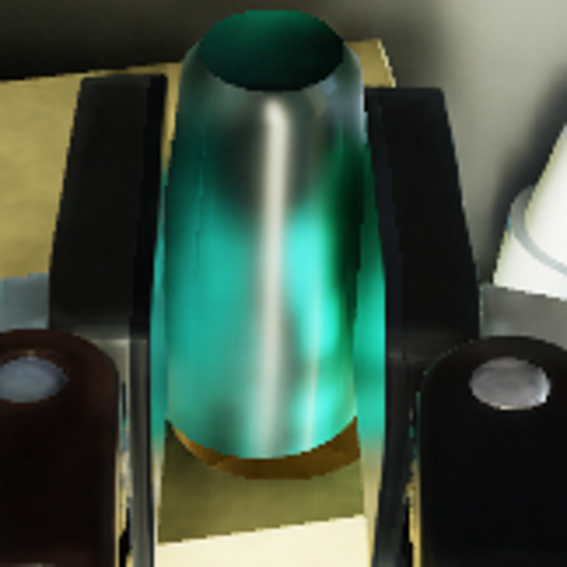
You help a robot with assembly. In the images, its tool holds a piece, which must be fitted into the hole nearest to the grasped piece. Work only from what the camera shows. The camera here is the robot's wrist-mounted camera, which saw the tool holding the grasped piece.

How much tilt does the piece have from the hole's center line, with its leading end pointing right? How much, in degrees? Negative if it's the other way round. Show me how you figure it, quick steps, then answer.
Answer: Leading end at x=260, y=379
30 mm back along its center line: x=261, y=92
If it were straight, that would be at x=247, y=90
The difference has a component of 13.3 px right
At about 12.92 px/mm, that's 13.3 / 12.92 = 1.0 mm
Its back end leans asin(1.0 / 30) = 2° that way, so its leading end points left
So: -2
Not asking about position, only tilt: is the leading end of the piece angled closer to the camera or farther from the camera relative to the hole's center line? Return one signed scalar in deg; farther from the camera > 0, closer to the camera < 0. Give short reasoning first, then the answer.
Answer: If it were straight, the piece would be seen about 47° from end-on
It's seen about 46° from end-on
Its back end leans 47 - 46 = 1° closer to the camera, so its leading end points farther from the camera
So: 1
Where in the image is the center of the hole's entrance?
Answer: x=282, y=396
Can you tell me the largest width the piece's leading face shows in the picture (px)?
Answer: 211 px
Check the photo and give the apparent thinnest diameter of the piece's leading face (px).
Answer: 150 px
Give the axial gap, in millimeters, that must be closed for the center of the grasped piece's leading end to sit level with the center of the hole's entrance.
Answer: 1.9 mm
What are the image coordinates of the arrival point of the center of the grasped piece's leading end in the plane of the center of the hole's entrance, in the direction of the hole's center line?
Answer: x=261, y=396
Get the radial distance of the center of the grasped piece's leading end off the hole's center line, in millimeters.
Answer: 1.8 mm
